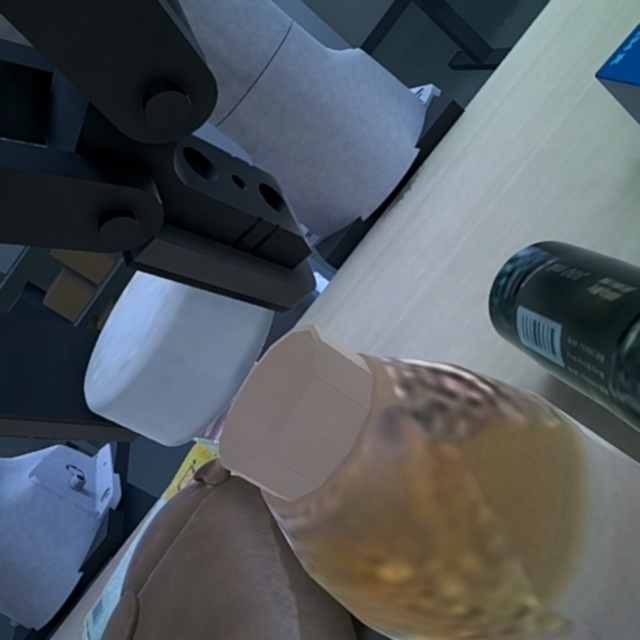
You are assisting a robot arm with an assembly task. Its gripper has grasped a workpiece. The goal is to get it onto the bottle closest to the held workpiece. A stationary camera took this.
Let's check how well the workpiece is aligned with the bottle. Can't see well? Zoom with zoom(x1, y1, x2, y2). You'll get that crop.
zoom(40, 210, 370, 540)
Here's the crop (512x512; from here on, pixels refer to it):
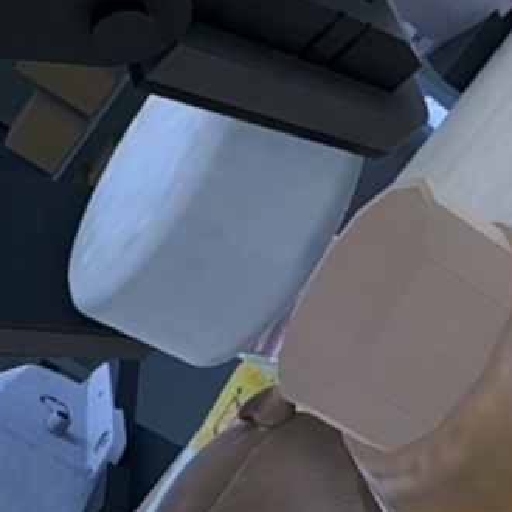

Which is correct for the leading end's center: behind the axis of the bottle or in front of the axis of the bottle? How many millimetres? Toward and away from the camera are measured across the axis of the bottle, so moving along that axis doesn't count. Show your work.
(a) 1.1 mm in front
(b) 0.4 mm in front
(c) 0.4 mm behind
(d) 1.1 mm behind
Leading end at (272, 221), bottle at (351, 285)
Gap along the axis ≈ 13.8 mm
Pushed straight on, it lands at (360, 277)
Its miss has a component of 3.2 px toward the viewer
Scale that way ≈ 2.88 px/mm
Offset = 3.2 / 2.88 = 1.1 mm
So: a

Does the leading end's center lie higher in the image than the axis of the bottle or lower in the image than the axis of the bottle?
Higher

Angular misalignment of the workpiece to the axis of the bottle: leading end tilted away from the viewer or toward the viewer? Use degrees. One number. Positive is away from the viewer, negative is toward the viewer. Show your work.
Leading end at (272, 221)
10 mm back along its center line: (203, 183)
If it were straight, that would be at (204, 178)
The difference has a component of 1.4 px toward the viewer
At about 1.83 px/mm, that's 1.4 / 1.83 = 0.8 mm
Its back end leans asin(0.8 / 10) = 5° that way, so its leading end points away from the viewer
So: 5

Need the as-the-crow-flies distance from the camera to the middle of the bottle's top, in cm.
14.4 cm

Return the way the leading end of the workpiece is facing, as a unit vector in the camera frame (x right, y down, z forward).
[0.76, 0.48, 0.45]
